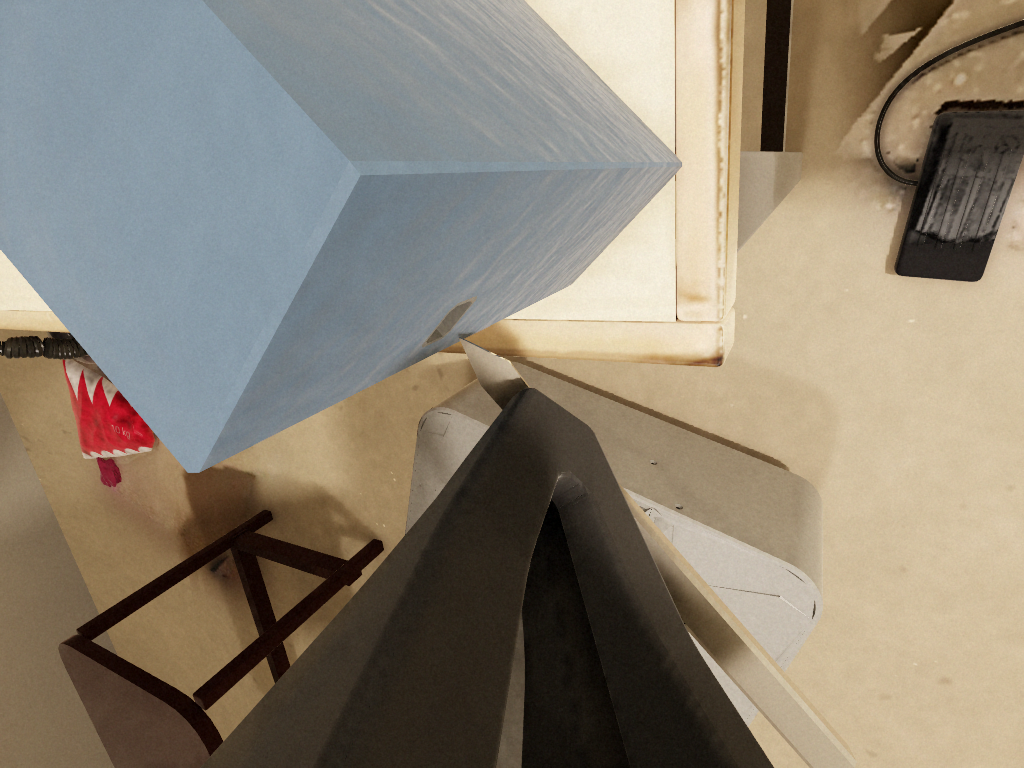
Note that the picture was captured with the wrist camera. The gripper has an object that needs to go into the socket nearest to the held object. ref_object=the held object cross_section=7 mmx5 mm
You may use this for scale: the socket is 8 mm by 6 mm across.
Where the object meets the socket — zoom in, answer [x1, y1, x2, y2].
[410, 240, 560, 390]
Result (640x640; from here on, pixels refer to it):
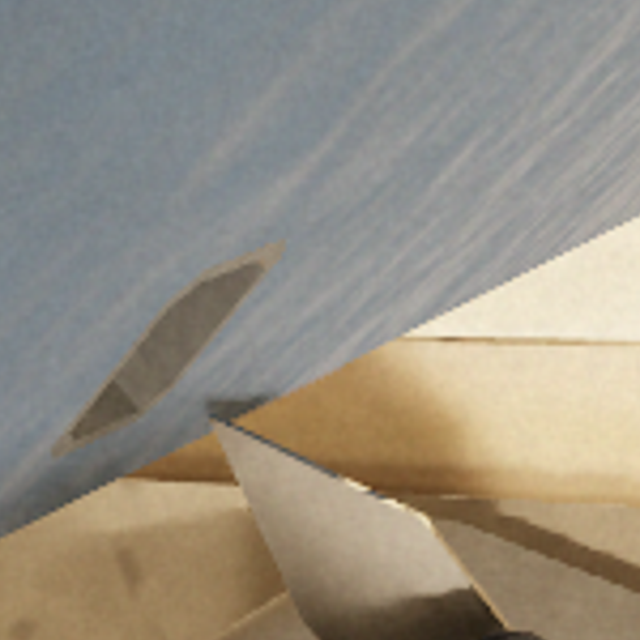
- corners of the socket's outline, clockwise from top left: [183, 289], [280, 250], [155, 403], [56, 449]
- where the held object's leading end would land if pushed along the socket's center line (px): [194, 393]
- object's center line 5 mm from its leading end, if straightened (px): [303, 513]
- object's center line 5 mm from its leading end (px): [302, 515]
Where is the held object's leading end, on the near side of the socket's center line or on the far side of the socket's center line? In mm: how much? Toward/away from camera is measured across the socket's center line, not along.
far side, 7.9 mm
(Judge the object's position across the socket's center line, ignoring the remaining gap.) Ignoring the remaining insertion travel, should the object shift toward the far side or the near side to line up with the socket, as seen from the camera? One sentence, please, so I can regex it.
It should shift toward the near side.
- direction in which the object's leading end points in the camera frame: [-0.66, -0.75, -0.10]
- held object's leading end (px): [212, 413]
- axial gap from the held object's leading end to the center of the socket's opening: 1.0 mm
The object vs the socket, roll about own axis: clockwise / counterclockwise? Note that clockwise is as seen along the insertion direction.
clockwise
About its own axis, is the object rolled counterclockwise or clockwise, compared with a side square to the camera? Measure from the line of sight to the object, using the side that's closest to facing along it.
counterclockwise
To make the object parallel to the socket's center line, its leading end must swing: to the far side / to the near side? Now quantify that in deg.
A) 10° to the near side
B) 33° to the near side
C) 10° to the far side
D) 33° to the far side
C
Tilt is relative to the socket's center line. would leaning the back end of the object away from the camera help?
no
